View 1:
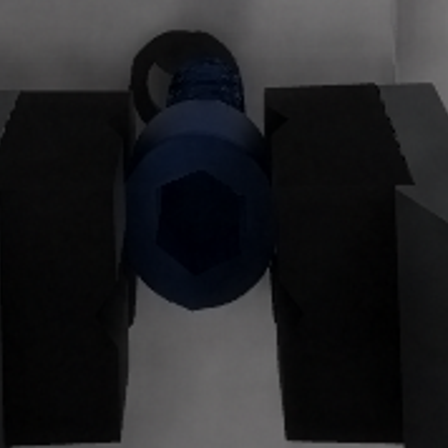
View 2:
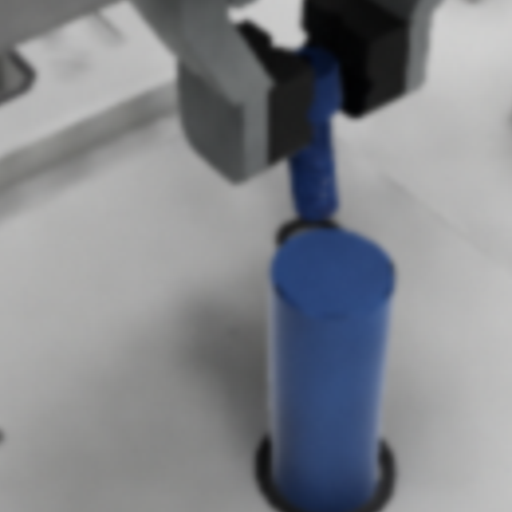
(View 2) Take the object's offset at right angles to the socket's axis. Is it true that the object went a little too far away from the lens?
Yes
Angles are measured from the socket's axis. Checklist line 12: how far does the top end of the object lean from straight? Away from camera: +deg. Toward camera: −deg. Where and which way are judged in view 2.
6°
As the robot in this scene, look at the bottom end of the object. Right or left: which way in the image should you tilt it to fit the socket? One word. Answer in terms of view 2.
left
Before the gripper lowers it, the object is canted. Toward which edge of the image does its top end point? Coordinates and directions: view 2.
Left
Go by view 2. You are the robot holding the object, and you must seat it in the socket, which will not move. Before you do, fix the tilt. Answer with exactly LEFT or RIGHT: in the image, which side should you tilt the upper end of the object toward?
RIGHT
